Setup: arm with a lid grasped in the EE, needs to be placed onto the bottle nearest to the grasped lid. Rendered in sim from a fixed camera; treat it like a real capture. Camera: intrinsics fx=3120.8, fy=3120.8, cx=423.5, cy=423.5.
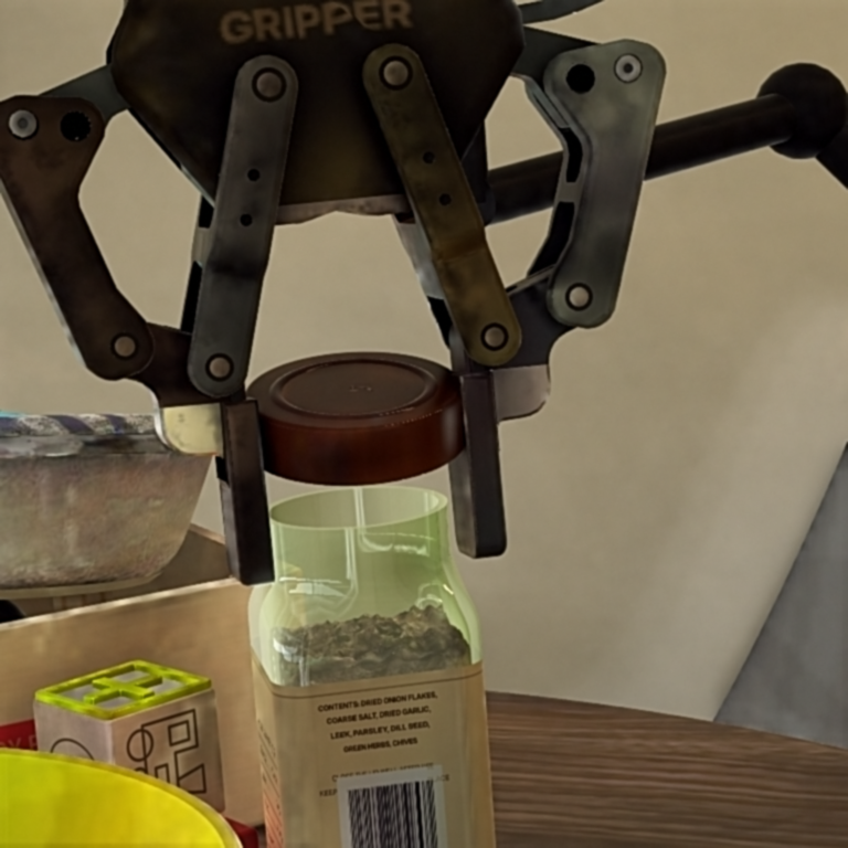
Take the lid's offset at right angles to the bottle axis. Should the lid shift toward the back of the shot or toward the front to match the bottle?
Toward the front

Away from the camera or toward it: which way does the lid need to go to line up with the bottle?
toward

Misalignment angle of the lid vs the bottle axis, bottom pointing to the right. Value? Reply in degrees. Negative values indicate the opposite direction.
-1

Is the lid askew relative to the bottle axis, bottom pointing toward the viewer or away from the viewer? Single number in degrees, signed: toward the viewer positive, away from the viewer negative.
-10

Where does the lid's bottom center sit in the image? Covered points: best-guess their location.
[356, 443]

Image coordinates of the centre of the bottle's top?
[353, 507]

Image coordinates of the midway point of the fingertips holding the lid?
[368, 573]

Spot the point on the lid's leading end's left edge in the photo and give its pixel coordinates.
[245, 450]

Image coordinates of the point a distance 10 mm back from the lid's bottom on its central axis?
[353, 398]

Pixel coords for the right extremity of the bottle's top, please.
[448, 499]

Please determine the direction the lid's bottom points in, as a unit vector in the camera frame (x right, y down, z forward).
[0.04, 0.93, 0.37]

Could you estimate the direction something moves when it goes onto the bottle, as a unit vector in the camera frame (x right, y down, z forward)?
[0.07, 0.98, 0.20]

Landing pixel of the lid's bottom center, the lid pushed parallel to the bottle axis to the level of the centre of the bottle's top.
[360, 497]
